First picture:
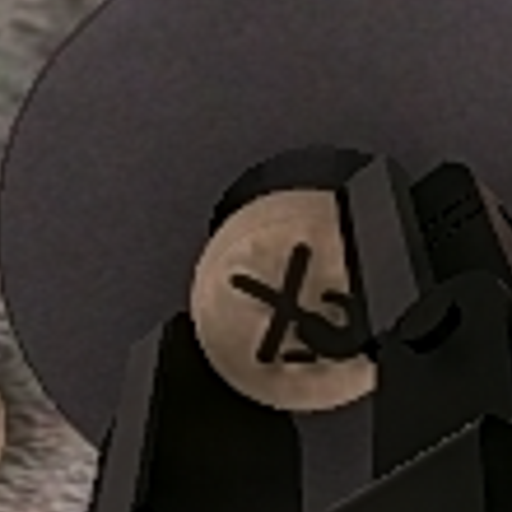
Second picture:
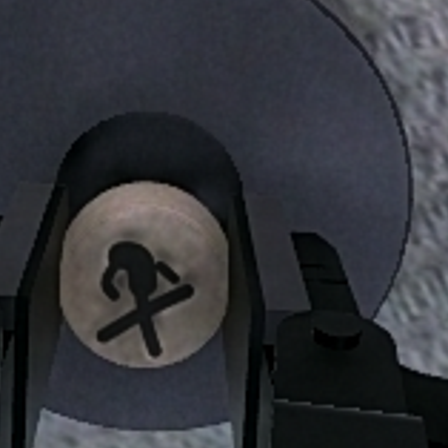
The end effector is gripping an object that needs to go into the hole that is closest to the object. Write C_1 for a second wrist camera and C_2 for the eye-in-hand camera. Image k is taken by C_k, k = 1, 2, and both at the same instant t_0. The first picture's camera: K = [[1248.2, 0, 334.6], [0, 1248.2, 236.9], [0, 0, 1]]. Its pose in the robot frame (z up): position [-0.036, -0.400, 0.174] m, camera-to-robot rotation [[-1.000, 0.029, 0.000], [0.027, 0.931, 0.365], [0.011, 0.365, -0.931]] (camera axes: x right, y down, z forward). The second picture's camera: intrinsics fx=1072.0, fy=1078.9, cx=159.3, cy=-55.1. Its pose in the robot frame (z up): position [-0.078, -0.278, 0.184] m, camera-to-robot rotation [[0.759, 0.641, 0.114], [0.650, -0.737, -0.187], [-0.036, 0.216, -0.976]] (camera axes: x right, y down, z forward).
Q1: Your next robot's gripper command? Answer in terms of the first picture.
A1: Tilt the object's tail end 2° to the left and 4° nearer to the camera, pivoting on its leading end. Shift the object 2.3 mm to the right and 2.2 mm further from the camera. Then slide it straight in.
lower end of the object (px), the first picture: (303, 278)
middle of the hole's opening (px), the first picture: (322, 259)
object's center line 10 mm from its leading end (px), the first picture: (305, 320)
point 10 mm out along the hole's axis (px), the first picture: (322, 291)
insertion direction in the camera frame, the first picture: [-0.01, -0.37, 0.93]
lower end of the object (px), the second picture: (146, 256)
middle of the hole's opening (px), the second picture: (148, 201)
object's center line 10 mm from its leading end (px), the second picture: (143, 288)
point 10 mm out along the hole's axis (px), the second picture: (145, 231)
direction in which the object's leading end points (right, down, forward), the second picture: [0.02, -0.14, 0.99]
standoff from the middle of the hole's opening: 11.5 mm
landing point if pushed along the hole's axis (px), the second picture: (149, 220)
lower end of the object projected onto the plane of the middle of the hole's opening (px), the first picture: (304, 242)
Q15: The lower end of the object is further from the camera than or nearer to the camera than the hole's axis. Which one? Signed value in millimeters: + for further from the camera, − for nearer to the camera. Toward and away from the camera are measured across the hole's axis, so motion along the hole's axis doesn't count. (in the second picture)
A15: 3.2
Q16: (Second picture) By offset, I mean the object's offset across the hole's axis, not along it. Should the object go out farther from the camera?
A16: No
